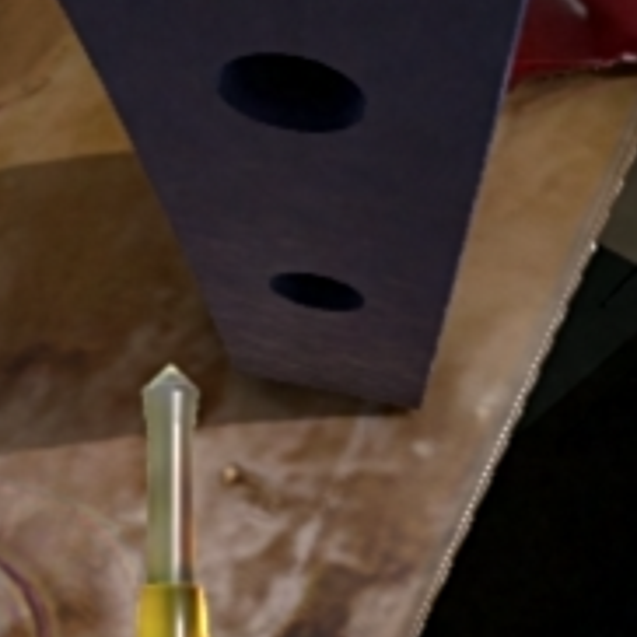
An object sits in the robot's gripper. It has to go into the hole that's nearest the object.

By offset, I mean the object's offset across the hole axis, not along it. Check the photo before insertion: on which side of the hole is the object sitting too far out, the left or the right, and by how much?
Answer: The left, 4.1 mm
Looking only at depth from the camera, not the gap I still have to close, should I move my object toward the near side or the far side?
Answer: Toward the near side.
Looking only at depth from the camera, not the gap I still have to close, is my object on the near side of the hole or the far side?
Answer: It's on the far side.
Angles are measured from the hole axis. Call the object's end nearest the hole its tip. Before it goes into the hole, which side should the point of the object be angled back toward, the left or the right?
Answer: It should be angled back toward the right.
